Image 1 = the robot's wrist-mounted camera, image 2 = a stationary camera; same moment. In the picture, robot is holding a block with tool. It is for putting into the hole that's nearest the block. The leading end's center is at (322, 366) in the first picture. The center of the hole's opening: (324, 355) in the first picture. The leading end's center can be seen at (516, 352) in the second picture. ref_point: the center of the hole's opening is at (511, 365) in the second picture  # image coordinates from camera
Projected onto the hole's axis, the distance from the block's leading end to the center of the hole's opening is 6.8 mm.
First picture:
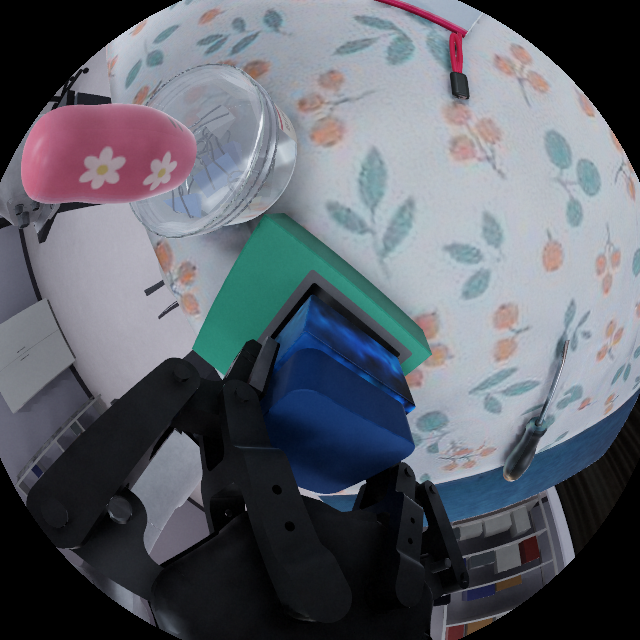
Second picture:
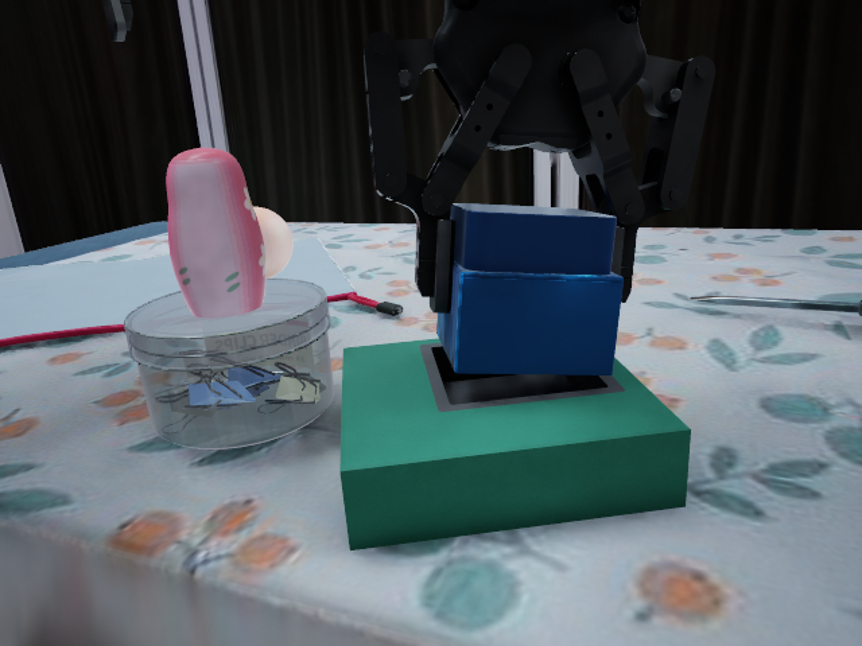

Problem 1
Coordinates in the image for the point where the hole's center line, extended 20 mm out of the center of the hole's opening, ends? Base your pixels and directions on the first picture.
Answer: (317, 376)

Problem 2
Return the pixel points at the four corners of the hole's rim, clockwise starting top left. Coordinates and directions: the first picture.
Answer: (313, 281), (401, 354), (331, 408), (256, 354)

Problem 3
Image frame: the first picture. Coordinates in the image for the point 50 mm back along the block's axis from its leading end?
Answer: (319, 437)

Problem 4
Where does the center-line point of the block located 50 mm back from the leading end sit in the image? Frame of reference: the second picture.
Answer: (526, 235)

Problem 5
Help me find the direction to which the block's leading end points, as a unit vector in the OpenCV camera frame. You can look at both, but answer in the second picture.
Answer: [-0.05, 0.97, 0.23]

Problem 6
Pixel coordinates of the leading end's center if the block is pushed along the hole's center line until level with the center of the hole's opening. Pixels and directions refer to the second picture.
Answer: (516, 366)

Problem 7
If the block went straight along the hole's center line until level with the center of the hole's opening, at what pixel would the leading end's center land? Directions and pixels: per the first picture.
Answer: (324, 359)

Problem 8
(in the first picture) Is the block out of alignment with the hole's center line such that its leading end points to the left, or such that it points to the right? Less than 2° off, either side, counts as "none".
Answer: Left

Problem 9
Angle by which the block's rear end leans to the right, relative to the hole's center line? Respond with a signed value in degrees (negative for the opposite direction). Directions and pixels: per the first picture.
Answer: 8.5

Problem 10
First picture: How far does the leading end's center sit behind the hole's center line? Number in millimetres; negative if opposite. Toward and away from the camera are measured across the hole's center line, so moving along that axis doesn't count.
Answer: 2.5

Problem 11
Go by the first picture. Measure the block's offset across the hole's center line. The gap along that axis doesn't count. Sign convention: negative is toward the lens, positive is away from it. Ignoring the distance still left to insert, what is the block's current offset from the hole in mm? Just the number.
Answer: 2.5
